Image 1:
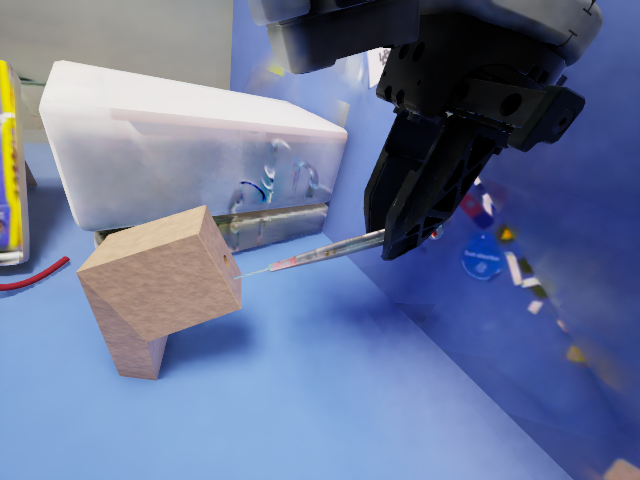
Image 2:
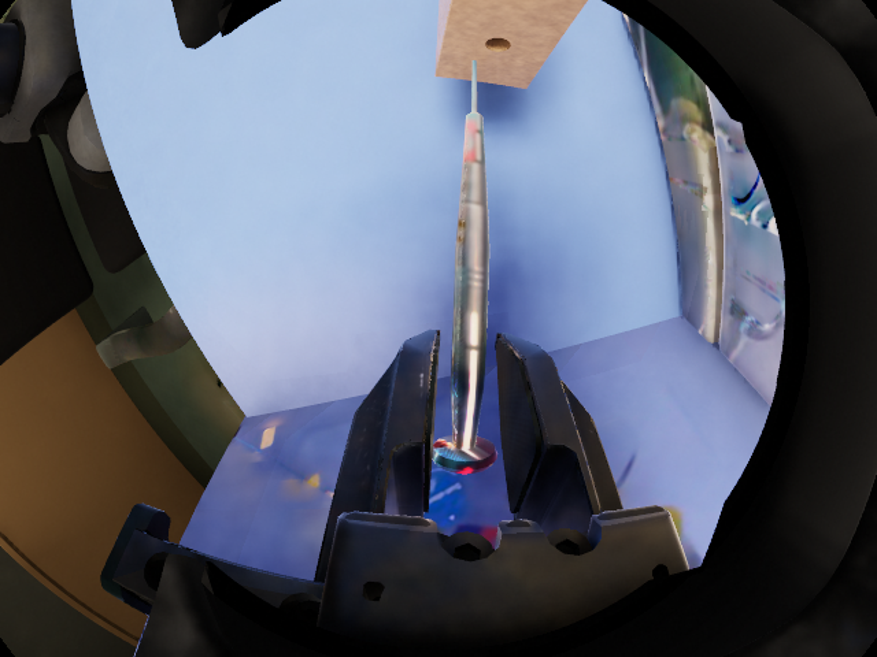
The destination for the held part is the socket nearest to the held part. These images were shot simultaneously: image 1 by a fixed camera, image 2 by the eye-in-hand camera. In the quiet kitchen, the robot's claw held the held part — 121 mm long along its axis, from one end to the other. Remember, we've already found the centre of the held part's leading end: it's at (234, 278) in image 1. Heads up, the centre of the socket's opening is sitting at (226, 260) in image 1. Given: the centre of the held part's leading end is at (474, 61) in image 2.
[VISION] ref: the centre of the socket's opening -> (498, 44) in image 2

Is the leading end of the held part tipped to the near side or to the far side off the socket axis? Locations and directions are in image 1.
near side
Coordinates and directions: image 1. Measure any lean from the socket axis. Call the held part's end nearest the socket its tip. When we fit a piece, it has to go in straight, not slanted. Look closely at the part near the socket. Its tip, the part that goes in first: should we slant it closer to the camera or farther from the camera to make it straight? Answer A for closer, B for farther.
B
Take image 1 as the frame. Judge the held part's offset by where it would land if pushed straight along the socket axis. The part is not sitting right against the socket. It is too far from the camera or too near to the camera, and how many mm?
Too far from the camera, by 1 mm.
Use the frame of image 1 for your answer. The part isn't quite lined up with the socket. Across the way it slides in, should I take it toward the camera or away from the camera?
toward
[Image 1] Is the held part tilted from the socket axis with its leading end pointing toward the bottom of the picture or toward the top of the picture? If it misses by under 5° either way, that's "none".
none
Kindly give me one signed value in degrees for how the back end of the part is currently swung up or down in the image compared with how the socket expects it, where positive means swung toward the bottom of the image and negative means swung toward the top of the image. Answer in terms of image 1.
+3°
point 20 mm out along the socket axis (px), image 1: (262, 248)
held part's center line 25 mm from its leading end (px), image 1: (280, 265)
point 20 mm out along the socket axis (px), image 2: (499, 100)
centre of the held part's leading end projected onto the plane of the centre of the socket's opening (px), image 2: (474, 59)
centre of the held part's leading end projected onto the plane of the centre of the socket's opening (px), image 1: (232, 278)
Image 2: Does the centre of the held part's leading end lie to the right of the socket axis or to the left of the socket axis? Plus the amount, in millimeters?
7 mm left
